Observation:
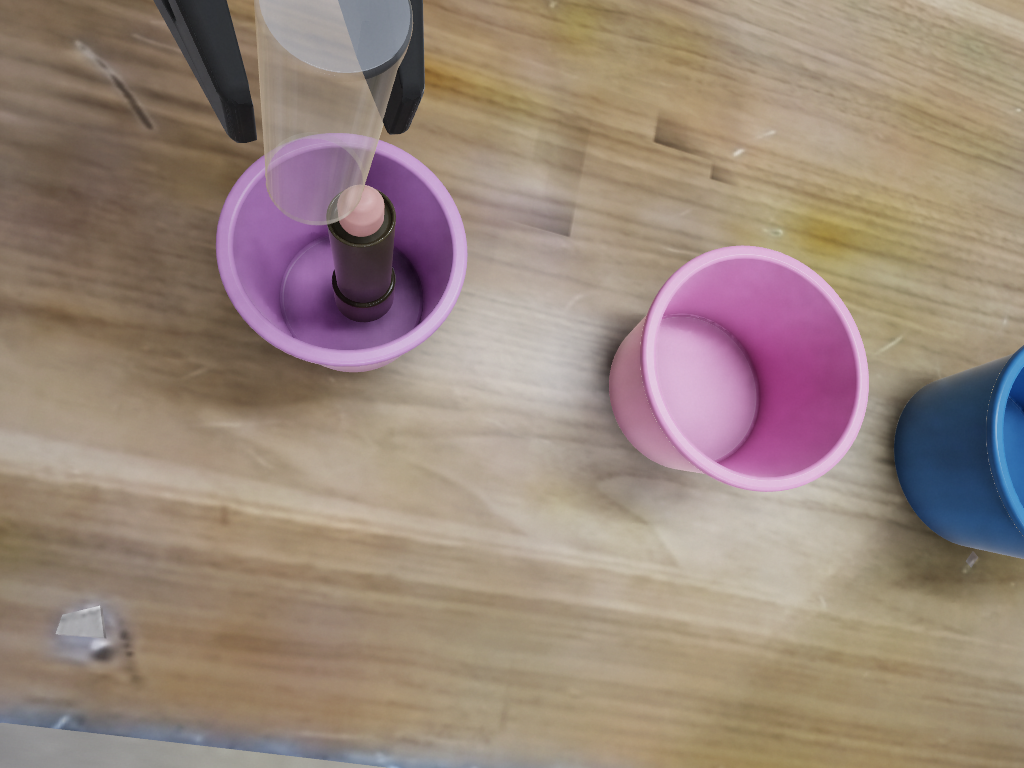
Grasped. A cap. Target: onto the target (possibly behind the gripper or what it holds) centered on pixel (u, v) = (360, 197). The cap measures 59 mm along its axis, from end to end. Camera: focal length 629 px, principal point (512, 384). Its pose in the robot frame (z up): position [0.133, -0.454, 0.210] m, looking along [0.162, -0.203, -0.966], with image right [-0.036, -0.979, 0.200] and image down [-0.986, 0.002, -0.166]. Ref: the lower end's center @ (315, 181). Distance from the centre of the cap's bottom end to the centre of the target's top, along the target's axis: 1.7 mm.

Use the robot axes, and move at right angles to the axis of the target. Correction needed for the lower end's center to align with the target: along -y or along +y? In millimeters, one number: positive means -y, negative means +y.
9.3
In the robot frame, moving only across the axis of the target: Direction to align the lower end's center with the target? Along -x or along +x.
-x
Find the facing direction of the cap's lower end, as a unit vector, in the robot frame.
[0.10, 0.13, -0.99]
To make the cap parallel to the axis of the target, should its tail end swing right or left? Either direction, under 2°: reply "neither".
Left
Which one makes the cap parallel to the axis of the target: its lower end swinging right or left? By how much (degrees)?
7° right
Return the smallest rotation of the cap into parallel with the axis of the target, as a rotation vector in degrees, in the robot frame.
[-7, 6, 0]
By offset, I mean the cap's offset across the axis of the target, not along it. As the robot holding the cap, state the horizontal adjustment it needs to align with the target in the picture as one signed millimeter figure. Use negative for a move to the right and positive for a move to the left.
-9.0 mm
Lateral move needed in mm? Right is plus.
9.0 mm
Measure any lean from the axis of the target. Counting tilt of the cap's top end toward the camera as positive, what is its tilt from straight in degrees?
7°
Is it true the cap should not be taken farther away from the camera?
Yes
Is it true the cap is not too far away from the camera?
No
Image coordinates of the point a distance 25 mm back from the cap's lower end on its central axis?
(320, 129)
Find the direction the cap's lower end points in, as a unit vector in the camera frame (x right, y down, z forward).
[-0.33, 0.07, 0.94]
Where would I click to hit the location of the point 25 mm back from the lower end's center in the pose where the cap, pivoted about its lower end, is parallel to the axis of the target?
(301, 114)
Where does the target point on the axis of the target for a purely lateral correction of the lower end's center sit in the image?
(360, 193)
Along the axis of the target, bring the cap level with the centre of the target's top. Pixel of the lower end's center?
(316, 185)
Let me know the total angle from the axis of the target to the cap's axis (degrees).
9
